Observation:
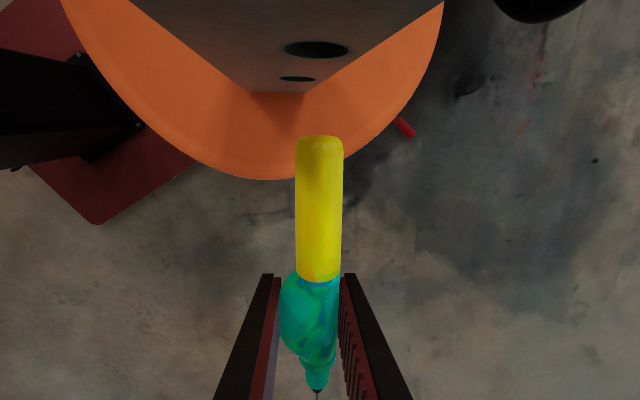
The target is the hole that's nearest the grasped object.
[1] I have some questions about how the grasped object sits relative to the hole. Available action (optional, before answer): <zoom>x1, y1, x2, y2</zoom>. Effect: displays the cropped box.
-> <zoom>120, 0, 490, 370</zoom>
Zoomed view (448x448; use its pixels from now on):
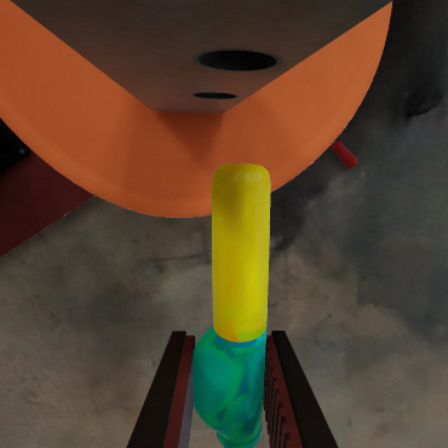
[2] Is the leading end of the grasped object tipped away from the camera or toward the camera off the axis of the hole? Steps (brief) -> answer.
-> Leading end at (241, 163)
50 mm back along its center line: (239, 328)
If it were straight, that would be at (237, 325)
The difference has a component of 3.3 px toward the camera
At about 1.95 px/mm, that's 3.3 / 1.95 = 1.7 mm
Its tail end leans asin(1.7 / 50) = 2° that way, so its leading end points away from the camera
=> away
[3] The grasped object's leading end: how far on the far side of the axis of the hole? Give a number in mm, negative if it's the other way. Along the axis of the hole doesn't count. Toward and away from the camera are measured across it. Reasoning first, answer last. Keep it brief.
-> Leading end at (241, 163), hole at (237, 61)
Gap along the axis ≈ 23.5 mm
Pushed straight in, it lands at (243, 58)
Its miss has a component of 4.0 px toward the camera
Scale that way ≈ 1.1 px/mm
Offset = 4.0 / 1.1 = 3.6 mm
=> -3.6
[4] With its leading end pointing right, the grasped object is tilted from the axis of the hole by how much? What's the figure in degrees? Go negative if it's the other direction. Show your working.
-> Leading end at (241, 163)
50 mm back along its center line: (239, 328)
If it were straight, that would be at (237, 325)
The difference has a component of 2.0 px right
At about 3.16 px/mm, that's 2.0 / 3.16 = 0.6 mm
Its tail end leans asin(0.6 / 50) = 1° that way, so its leading end points left
=> -1
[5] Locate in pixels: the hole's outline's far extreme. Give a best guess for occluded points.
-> (237, 70)
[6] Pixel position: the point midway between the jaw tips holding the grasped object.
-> (228, 365)
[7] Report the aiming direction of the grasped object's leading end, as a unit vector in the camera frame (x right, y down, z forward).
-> [0.01, -0.95, -0.31]
